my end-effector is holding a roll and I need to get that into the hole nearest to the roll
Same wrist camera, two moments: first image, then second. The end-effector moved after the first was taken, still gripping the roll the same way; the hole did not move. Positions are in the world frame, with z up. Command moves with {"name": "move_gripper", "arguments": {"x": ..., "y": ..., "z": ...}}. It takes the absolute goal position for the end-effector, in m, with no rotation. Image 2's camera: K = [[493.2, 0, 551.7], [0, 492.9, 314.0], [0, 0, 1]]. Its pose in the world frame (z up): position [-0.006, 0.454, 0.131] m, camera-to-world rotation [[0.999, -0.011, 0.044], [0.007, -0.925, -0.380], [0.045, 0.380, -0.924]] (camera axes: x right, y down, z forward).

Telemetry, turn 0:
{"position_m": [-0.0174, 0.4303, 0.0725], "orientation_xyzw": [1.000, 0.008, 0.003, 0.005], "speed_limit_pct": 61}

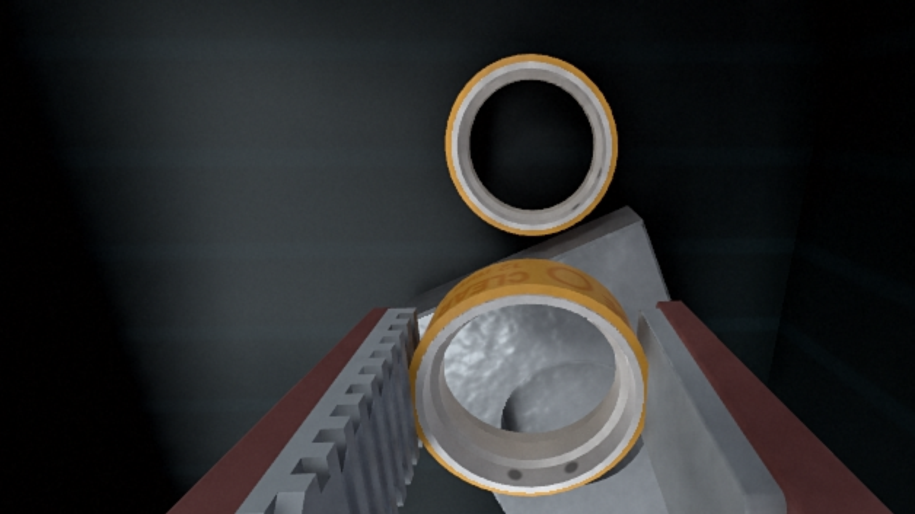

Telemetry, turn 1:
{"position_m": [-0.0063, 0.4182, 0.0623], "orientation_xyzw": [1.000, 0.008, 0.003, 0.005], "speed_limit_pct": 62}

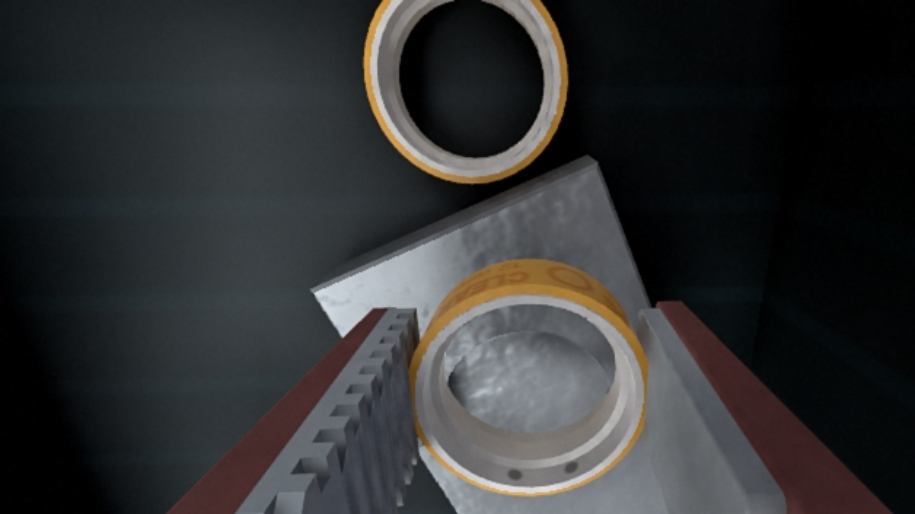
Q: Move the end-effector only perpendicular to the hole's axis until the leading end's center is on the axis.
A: {"name": "move_gripper", "arguments": {"x": -0.0068, "y": 0.3981, "z": 0.0623}}
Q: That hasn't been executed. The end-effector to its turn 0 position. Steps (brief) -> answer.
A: Now at [-0.0063, 0.4182, 0.0623]
Move by [-0.0111, 0.0121, 0.0102]
x: -0.0063 - 0.0111 = -0.0174
y: 0.4182 + 0.0121 = 0.4303
z: 0.0623 + 0.0102 = 0.0725
Answer: {"name": "move_gripper", "arguments": {"x": -0.0174, "y": 0.4303, "z": 0.0725}}
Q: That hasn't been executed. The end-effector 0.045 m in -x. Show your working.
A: Now at [-0.0063, 0.4182, 0.0623]
Move by [-0.0450, 0.0000, 0.0000]
x: -0.0063 - 0.0450 = -0.0513
y: 0.4182 + 0.0000 = 0.4182
z: 0.0623 + 0.0000 = 0.0623
Answer: {"name": "move_gripper", "arguments": {"x": -0.0513, "y": 0.4182, "z": 0.0623}}
